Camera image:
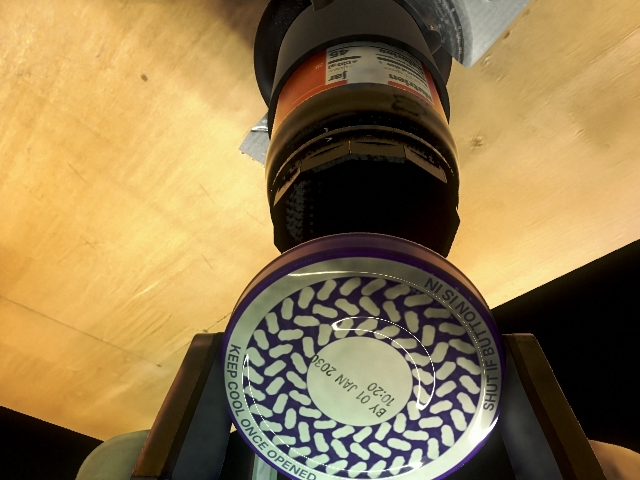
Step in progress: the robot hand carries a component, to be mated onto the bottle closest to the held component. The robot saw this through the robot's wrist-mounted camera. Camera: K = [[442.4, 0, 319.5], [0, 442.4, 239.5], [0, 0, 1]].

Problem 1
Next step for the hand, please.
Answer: Swing the component's rear end 25.8° to the far side, pivoting on its leading end. Move the component 3 mm right. Then push it straight on.
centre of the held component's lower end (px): x=359, y=362
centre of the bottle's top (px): x=363, y=233
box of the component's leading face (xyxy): [226, 232, 499, 471]
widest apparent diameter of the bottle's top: 187 px
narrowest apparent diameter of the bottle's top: 138 px
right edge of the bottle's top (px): x=459, y=229
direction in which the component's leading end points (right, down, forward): [0.08, -0.30, 0.95]
